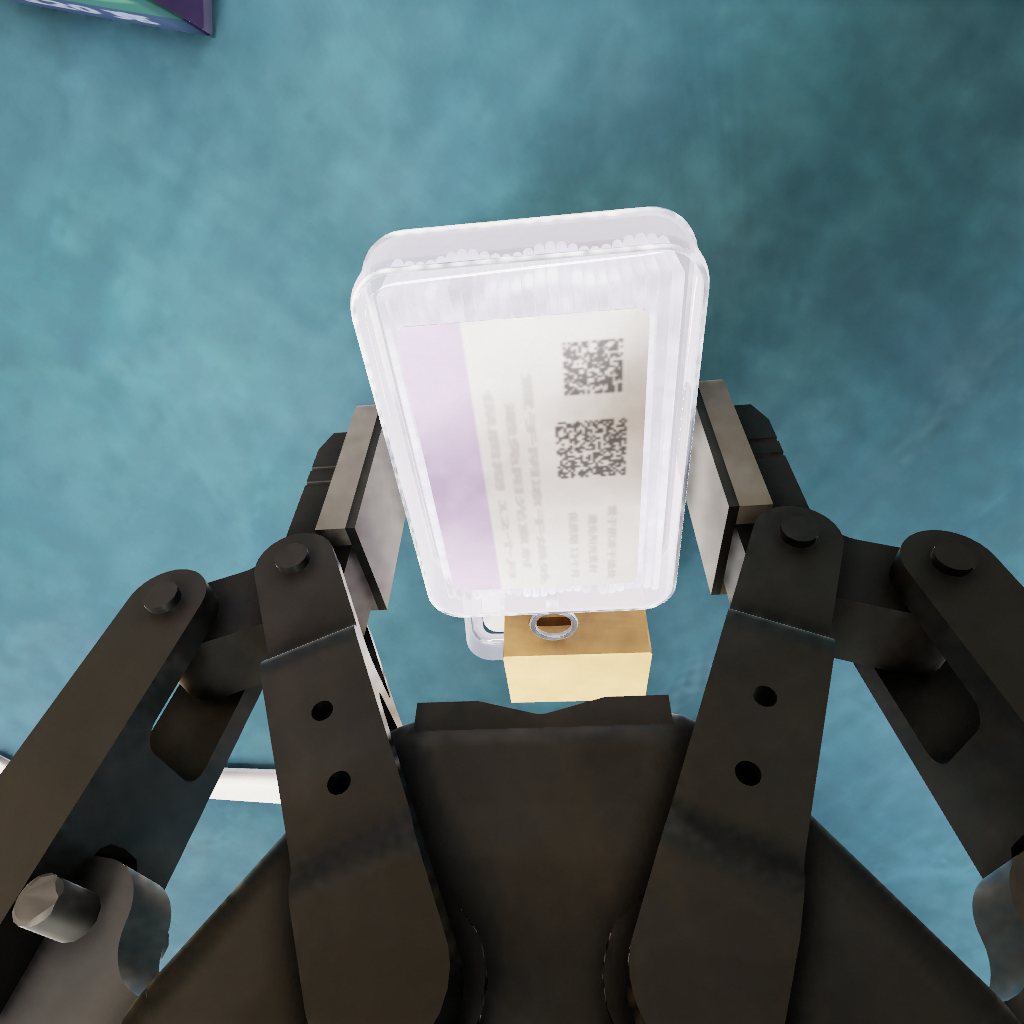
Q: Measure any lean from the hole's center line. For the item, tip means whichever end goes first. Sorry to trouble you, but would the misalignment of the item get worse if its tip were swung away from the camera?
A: No
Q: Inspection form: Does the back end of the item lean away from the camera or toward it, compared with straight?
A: The back end leans 7° away from the camera.
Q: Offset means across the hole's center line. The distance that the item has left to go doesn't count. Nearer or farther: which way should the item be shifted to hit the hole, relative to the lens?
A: Farther
